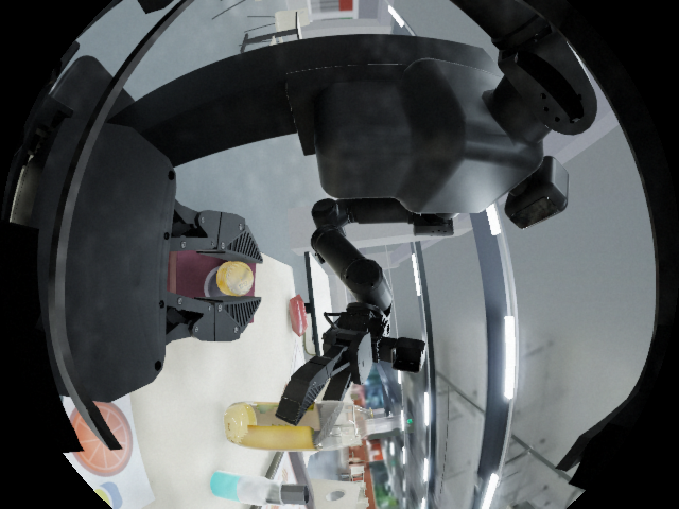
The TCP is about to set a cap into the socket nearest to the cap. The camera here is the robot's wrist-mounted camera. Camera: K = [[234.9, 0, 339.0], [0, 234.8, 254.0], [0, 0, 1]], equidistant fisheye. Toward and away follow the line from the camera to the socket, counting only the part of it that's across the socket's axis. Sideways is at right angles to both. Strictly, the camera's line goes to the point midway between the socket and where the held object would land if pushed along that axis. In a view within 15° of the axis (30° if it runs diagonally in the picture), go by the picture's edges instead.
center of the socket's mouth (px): [223, 286]
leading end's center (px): [230, 278]
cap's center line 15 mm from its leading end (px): [239, 278]
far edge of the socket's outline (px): [237, 292]
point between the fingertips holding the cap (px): [248, 279]
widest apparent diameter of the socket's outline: 35 px
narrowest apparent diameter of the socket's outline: 30 px
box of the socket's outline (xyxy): [207, 269, 238, 303]
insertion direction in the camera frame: [-0.80, -0.11, 0.59]
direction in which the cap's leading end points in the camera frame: [-0.85, 0.04, 0.53]
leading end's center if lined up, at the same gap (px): [226, 288]
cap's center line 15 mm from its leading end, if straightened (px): [238, 281]
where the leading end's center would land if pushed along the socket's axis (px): [227, 276]
